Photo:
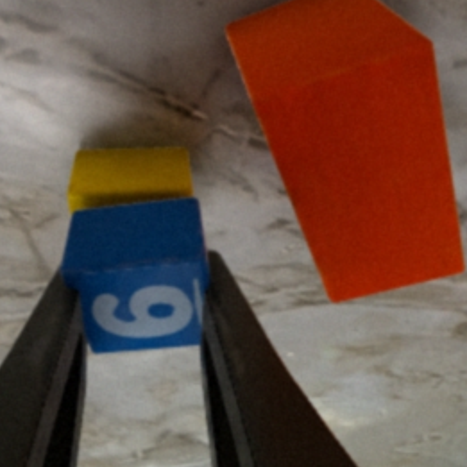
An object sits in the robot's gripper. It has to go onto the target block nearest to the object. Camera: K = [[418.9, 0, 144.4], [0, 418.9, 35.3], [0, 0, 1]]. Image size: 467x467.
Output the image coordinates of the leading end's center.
[144, 244]
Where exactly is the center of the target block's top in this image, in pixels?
[132, 236]
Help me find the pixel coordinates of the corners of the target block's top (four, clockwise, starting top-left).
[65, 194], [193, 191], [191, 272], [78, 274]
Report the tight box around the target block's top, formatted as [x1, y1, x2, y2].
[65, 191, 193, 274]
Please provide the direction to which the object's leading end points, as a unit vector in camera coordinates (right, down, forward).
[0.02, -0.43, 0.90]
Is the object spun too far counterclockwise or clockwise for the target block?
Counterclockwise
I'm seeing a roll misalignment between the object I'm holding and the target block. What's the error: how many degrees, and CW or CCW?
8° CCW
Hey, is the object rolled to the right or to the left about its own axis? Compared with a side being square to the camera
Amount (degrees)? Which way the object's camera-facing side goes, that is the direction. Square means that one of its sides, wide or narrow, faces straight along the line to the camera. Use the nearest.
11 degrees left
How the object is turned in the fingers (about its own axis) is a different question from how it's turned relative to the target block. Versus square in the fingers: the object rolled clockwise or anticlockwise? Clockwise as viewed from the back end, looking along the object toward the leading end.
anticlockwise
